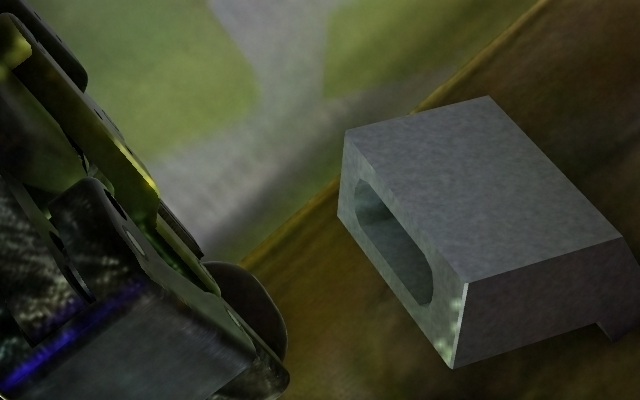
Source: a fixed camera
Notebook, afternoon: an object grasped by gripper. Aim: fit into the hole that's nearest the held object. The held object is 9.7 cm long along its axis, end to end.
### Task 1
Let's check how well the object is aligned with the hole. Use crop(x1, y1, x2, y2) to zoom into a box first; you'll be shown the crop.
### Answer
crop(120, 30, 490, 400)
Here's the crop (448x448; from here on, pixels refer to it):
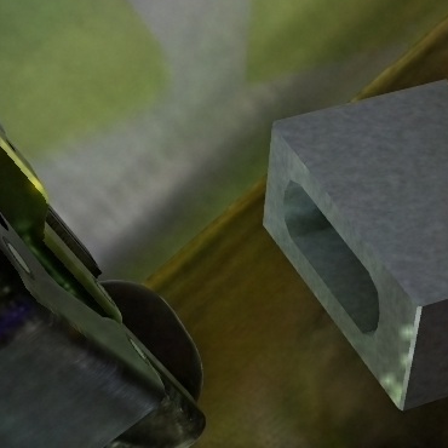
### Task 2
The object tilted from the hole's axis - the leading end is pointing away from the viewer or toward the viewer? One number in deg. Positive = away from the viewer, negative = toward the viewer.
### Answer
-8
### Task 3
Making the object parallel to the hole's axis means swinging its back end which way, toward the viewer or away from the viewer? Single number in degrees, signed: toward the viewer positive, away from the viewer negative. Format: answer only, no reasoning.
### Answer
+8
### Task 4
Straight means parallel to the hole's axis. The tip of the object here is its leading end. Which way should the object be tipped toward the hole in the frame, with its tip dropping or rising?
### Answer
dropping
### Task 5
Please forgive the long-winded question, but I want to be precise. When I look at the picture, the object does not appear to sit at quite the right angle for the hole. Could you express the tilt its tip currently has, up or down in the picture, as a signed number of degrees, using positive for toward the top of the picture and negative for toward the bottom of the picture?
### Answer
+8°
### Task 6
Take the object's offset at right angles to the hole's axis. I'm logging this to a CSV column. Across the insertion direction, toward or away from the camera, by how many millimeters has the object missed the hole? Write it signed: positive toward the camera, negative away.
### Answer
-3.1
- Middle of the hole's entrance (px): (329, 256)
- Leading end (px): (185, 331)
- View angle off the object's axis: 80°
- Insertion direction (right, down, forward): [0.90, -0.24, 0.37]
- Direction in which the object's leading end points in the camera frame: [0.89, -0.39, 0.24]
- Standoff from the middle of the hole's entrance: 31.2 mm
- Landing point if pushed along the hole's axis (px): (331, 288)
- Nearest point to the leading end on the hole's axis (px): (181, 298)
